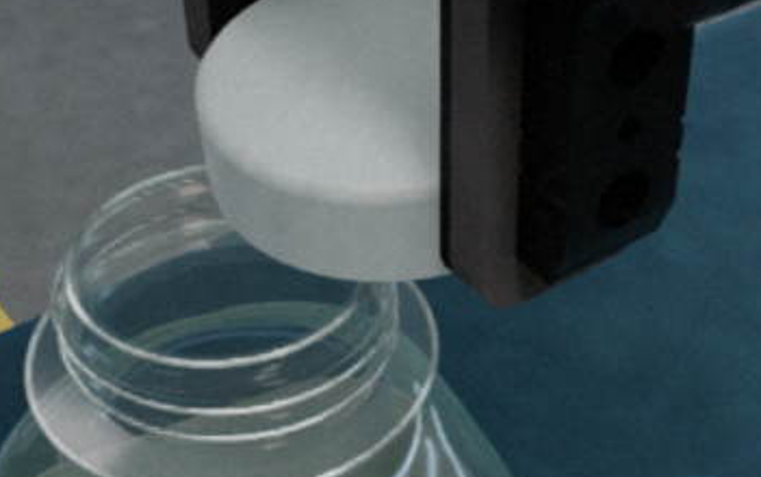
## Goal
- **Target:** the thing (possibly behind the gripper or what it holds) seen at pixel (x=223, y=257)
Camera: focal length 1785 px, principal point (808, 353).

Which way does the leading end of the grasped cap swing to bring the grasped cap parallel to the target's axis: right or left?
left
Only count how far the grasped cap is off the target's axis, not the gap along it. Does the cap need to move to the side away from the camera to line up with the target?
No
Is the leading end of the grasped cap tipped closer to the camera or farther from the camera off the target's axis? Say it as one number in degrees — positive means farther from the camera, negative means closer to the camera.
1
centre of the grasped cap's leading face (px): (399, 155)
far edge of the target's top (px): (218, 160)
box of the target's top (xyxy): [62, 161, 378, 364]
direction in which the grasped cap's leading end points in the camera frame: [-0.07, 0.68, 0.73]
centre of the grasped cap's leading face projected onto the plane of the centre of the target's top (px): (402, 217)
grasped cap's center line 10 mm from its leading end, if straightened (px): (395, 79)
